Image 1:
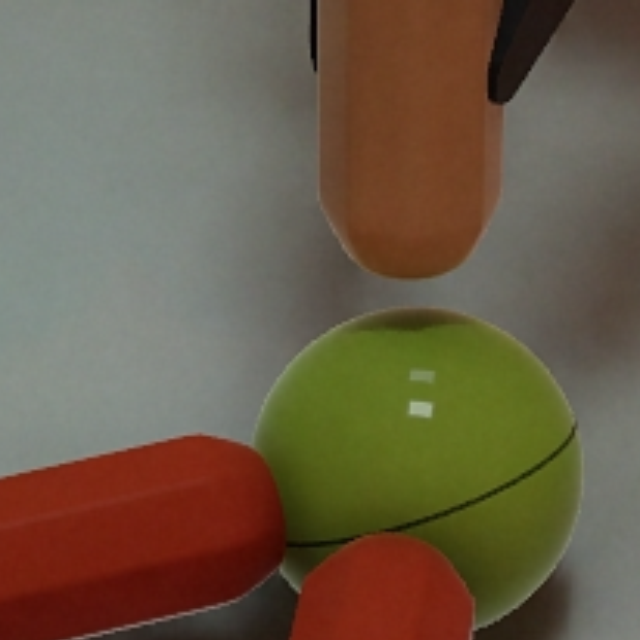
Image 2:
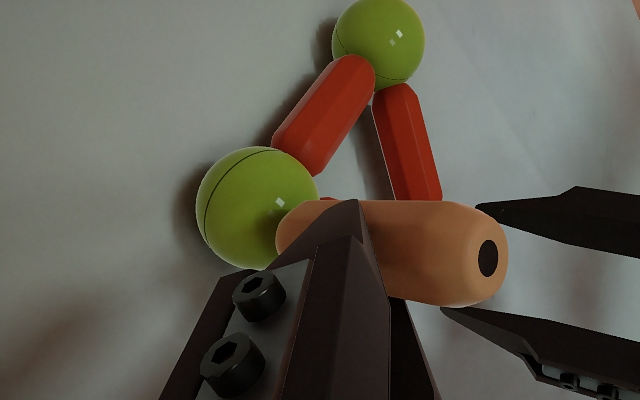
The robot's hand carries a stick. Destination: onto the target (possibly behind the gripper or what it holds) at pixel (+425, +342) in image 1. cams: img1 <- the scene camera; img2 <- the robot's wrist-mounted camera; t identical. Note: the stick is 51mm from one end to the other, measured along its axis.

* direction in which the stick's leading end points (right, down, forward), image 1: [0.01, 0.82, 0.57]
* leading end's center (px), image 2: (296, 238)
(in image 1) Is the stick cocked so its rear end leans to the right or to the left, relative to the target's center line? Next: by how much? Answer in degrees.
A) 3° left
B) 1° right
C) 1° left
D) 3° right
A
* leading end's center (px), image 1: (409, 250)
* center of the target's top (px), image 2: (297, 201)
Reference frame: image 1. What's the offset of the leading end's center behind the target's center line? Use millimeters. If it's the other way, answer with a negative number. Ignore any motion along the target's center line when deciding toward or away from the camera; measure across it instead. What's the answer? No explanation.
10.0
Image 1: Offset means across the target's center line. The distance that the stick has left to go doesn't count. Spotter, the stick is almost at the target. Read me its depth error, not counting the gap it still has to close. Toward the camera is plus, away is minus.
-10.0 mm
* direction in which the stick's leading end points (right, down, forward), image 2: [-0.65, 0.00, 0.76]
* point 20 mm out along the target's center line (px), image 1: (436, 186)
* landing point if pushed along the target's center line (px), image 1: (407, 281)
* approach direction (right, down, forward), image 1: [-0.03, 0.76, 0.65]
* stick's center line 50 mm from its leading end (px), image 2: (485, 258)
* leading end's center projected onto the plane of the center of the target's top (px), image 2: (286, 238)
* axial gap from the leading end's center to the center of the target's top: 4.0 mm
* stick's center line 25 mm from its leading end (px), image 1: (411, 38)
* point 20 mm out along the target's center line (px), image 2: (353, 192)
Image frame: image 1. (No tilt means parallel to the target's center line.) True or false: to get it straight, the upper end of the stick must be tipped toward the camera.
True
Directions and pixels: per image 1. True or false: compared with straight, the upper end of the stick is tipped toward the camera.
False
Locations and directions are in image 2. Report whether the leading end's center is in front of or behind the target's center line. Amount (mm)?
in front, 5.1 mm
